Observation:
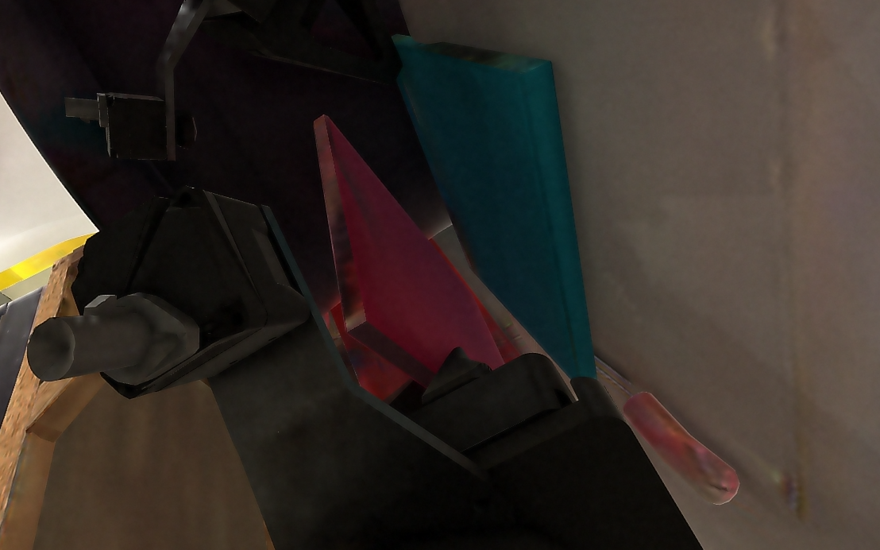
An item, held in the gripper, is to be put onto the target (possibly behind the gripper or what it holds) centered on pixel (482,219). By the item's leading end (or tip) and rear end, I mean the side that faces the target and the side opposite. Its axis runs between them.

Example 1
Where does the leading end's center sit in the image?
(447, 298)

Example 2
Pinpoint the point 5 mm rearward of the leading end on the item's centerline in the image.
(439, 303)

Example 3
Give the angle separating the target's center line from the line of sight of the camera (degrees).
76°

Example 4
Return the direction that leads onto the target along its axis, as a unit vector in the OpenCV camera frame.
[0.87, -0.49, 0.12]

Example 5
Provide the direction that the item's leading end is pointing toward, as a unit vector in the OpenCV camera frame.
[0.85, -0.52, -0.13]

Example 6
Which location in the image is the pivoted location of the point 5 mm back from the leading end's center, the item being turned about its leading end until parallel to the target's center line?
(439, 303)

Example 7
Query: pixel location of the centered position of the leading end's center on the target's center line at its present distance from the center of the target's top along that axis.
(420, 254)

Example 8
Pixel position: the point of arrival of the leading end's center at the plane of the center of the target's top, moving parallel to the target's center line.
(511, 261)

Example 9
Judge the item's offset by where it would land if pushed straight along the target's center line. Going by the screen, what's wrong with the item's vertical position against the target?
It's low

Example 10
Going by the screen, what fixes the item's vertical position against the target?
Bring it higher

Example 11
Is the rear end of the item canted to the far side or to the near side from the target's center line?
far side

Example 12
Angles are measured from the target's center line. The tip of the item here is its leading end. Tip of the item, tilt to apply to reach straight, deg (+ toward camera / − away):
-14°

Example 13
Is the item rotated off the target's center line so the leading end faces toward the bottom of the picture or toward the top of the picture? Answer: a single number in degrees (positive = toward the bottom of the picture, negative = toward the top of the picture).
-1

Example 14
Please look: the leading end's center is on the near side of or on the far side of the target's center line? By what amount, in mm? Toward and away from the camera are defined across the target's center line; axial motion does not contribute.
Unclear from this view: probably between 18 mm to the near side and 7 mm to the near side. A closer look or another angle would help.
